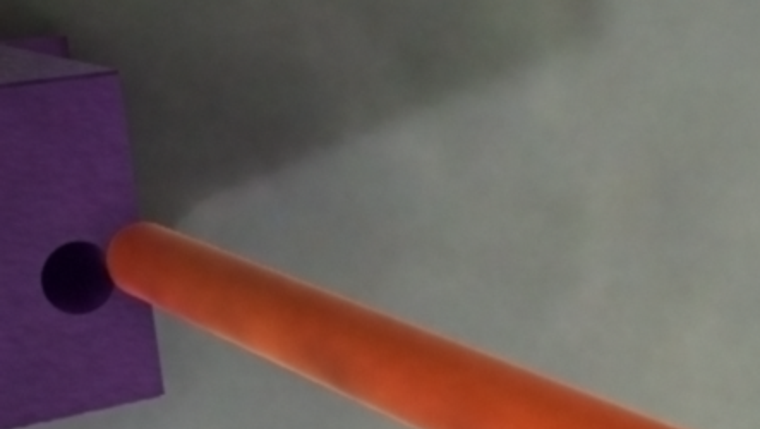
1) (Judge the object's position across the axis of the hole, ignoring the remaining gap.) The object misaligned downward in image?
No
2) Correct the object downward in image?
Yes
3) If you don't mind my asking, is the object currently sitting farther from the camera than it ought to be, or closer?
closer
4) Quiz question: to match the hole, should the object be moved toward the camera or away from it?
Away from it
